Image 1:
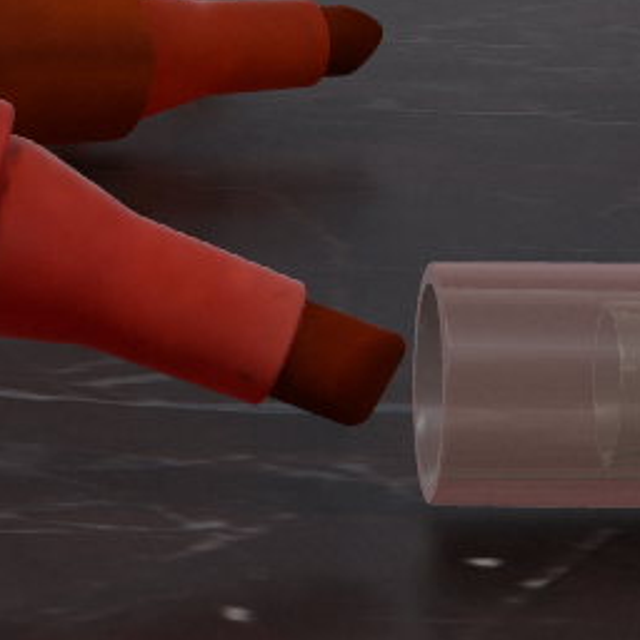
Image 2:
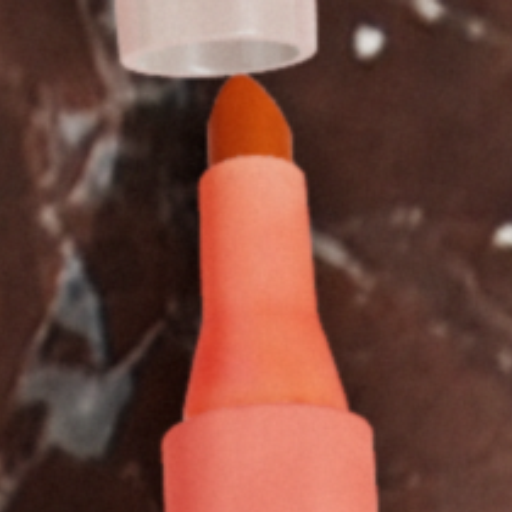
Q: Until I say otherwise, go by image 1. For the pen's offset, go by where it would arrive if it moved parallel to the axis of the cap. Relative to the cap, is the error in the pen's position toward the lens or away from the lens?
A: Toward the lens

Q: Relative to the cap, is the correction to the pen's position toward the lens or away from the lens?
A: Away from the lens

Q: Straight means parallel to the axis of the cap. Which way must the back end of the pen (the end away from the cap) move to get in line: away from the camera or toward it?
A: Away from the camera

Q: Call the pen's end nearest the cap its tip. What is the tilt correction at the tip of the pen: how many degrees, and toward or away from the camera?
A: 4° toward the camera

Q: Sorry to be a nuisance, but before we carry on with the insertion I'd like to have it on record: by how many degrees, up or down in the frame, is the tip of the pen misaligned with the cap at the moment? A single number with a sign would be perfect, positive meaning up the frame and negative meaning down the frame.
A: -20°
